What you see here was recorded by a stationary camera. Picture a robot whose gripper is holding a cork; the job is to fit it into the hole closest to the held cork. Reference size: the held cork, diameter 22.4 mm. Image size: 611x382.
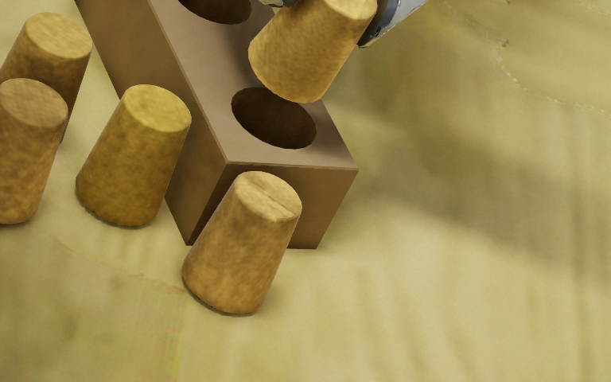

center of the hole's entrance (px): [274, 117]
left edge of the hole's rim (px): [232, 96]
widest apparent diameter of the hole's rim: 93 px
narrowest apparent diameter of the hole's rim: 51 px
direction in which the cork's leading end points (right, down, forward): [-0.49, 0.59, 0.64]
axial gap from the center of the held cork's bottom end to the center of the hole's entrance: 14.8 mm
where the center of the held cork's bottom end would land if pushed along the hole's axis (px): [264, 113]
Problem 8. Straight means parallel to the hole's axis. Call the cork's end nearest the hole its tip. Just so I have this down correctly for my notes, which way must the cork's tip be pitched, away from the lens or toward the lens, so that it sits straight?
Toward
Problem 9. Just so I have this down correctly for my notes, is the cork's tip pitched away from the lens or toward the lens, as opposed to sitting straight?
Away
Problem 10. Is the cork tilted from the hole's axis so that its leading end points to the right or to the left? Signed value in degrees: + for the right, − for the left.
-9
